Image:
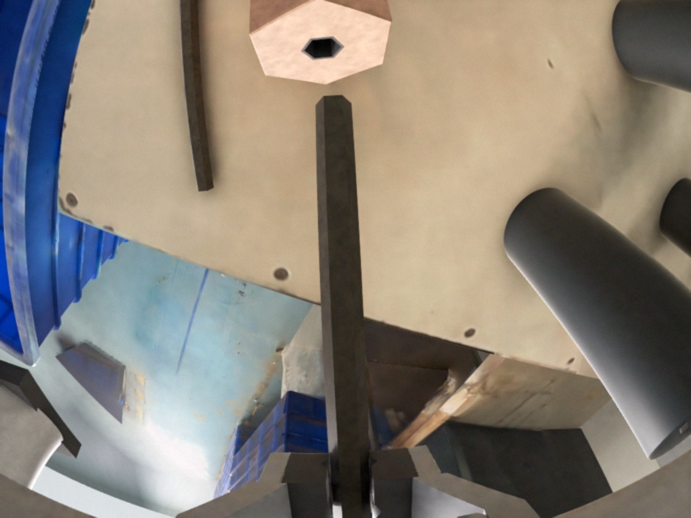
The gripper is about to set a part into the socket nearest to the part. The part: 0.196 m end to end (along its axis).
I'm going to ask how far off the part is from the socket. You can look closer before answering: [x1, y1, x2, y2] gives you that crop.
[240, 0, 500, 260]
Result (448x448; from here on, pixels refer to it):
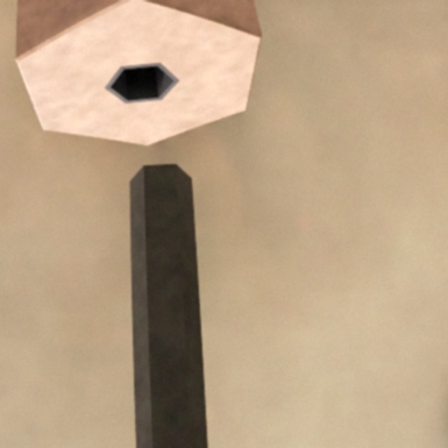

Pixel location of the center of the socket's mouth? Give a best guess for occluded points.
(142, 83)

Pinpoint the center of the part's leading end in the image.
(160, 179)

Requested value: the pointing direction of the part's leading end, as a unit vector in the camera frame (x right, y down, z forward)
[-0.05, -0.99, 0.14]

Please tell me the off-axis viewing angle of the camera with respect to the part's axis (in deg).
55.9°

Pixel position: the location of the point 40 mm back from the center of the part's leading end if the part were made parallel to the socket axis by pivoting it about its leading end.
(186, 421)

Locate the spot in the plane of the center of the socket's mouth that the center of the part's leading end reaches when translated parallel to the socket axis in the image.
(148, 68)

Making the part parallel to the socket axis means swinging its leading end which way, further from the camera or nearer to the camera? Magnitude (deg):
nearer, 6.9°

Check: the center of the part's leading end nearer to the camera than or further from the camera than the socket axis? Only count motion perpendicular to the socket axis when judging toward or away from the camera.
nearer

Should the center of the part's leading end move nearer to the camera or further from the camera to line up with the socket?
further

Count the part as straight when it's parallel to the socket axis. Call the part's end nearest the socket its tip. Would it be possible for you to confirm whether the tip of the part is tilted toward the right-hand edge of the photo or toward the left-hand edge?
It is tilted toward the right-hand edge.

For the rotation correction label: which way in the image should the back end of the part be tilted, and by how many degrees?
Right, 3.3°
